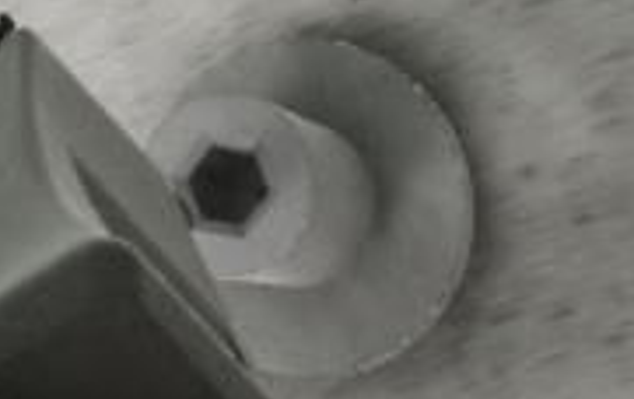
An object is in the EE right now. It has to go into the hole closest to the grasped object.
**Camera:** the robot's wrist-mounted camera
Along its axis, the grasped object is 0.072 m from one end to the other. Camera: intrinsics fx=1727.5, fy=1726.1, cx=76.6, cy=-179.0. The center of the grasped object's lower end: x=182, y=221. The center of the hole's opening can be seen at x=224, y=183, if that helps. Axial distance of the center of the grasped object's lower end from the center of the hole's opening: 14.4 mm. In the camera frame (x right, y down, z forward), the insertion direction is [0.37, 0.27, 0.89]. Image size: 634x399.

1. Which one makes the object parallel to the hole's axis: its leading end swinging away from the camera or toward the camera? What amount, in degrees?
Hard to tell from this view: somewhere between 16° toward and 29° away. A closer look or another angle would help.

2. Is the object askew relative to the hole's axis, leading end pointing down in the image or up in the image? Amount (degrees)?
Unclear from this view: somewhere between 19° up and 26° down. I'd look again from closer, or from another side.

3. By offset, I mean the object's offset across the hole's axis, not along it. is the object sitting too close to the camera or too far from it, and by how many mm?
too close to the camera, 1 mm

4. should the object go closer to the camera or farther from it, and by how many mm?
farther from the camera, 1 mm
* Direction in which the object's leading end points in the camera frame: [0.37, 0.17, 0.91]
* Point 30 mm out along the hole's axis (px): x=138, y=160
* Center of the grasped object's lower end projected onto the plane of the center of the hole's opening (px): x=220, y=228
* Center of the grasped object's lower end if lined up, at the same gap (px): x=185, y=172
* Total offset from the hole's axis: 5 mm
